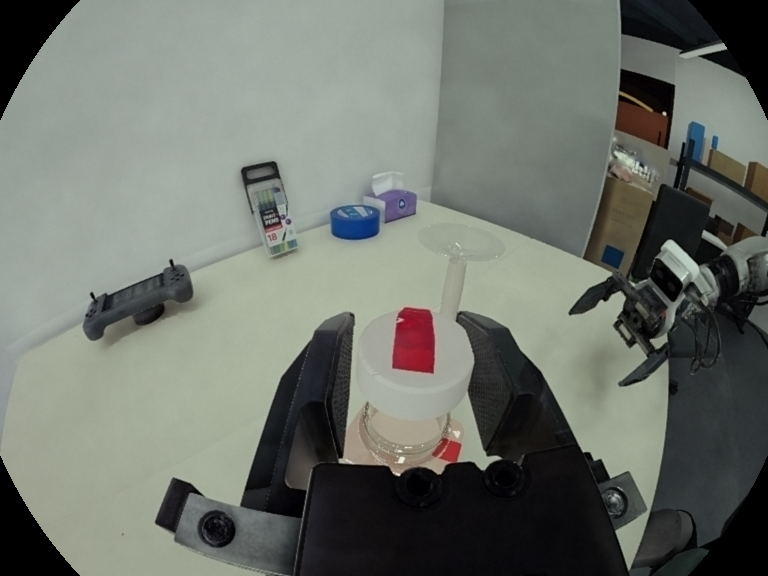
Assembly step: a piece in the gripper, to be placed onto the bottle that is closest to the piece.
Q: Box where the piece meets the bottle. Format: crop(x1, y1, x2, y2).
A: crop(350, 310, 510, 470)
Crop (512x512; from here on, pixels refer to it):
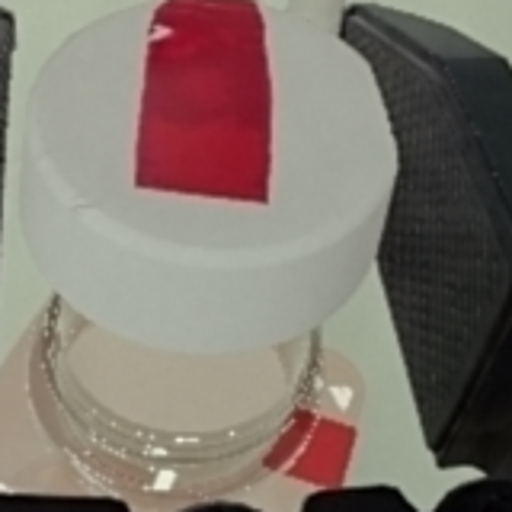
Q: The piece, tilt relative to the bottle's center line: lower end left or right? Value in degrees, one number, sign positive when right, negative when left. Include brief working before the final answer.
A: Lower end at (203, 199)
10 mm back along its center line: (212, 138)
If it were straight, that would be at (212, 137)
The difference has a component of 0.1 px left
At about 9.72 px/mm, that's 0.1 / 9.72 = 0.0 mm
Its rear end leans asin(0.0 / 10) = 0° that way
So: 0
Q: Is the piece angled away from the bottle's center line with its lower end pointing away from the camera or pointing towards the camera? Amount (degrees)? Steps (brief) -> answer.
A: Lower end at (203, 199)
10 mm back along its center line: (212, 138)
If it were straight, that would be at (212, 137)
The difference has a component of 0.6 px towards the camera
At about 6.93 px/mm, that's 0.6 / 6.93 = 0.1 mm
Its rear end leans asin(0.1 / 10) = 1° that way, so its lower end points away from the camera
So: Away, 1 deg
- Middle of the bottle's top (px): (186, 318)
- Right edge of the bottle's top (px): (324, 335)
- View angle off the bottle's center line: 33 deg
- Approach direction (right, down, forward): [-0.02, 0.83, 0.55]
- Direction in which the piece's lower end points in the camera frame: [-0.02, 0.83, 0.56]
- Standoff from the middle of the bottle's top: 22.0 mm
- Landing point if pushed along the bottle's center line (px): (186, 307)
